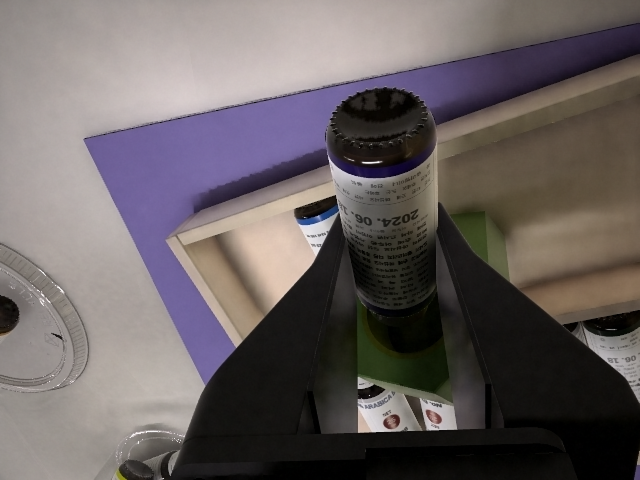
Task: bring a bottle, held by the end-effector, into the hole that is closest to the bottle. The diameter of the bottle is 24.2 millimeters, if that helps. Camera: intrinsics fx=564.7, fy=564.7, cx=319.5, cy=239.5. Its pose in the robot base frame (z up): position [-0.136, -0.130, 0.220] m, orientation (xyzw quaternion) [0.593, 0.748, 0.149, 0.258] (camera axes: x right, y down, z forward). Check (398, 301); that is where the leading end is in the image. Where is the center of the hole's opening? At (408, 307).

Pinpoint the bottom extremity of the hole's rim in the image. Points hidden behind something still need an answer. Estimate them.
(411, 352)

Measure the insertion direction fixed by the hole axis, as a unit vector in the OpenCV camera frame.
[0.47, 0.38, 0.80]

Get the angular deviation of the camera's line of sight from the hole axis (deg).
26

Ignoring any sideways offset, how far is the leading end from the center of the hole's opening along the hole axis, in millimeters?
6.5 mm

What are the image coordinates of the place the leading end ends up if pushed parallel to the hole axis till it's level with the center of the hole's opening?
(405, 307)

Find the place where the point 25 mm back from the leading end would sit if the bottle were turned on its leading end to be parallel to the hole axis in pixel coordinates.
(364, 273)

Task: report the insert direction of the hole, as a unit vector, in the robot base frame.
[0.68, 0.48, -0.55]

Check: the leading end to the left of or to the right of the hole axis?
Left

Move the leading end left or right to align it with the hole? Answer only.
Right

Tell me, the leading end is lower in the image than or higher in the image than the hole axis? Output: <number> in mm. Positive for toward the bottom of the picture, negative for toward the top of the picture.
-0.4

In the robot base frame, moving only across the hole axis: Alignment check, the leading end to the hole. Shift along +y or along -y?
+y

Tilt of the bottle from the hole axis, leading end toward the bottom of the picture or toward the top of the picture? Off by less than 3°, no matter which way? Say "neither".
Down

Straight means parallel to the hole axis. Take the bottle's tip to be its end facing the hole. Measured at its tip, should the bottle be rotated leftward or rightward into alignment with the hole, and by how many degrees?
Rightward, 18°

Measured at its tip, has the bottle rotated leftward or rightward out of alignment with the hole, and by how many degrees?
Leftward, 18°

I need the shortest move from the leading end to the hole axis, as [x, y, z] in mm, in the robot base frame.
[-0.3, 0.9, 0.4]
